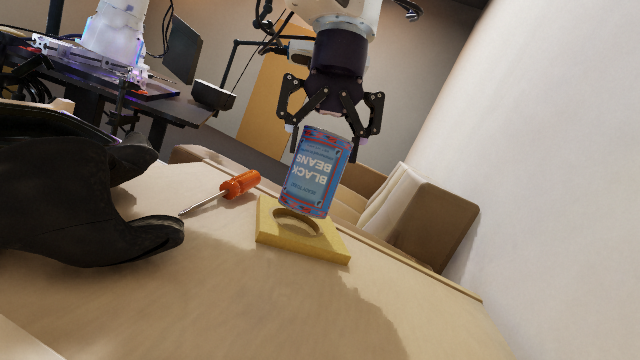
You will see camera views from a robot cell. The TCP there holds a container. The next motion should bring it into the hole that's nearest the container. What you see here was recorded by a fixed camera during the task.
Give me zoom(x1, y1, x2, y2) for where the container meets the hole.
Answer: zoom(200, 90, 380, 270)
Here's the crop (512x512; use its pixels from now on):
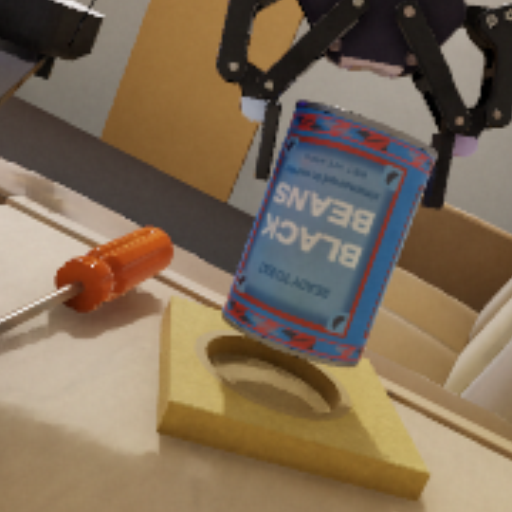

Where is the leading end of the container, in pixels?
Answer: (289, 339)

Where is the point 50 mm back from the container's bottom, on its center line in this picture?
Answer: (323, 247)

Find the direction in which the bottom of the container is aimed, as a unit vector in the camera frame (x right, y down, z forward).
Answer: [-0.35, 0.94, 0.05]

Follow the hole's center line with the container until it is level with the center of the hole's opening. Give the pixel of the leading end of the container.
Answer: (275, 372)

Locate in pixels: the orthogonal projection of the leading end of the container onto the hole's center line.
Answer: (289, 339)

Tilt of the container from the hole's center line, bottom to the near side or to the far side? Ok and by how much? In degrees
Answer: Near side, 9°

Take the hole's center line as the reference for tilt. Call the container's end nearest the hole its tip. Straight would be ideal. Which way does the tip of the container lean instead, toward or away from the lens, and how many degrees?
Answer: Toward the lens, 9°

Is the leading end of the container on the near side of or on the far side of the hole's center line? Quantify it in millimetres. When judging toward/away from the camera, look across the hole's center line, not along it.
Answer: Can't tell exactly from this view: probably between 11.0 mm to the near side and 5.0 mm to the far side. A closer look or another angle would help.

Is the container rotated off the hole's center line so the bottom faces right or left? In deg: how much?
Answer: Right, 4°

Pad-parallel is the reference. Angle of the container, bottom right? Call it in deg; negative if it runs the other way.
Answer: -11
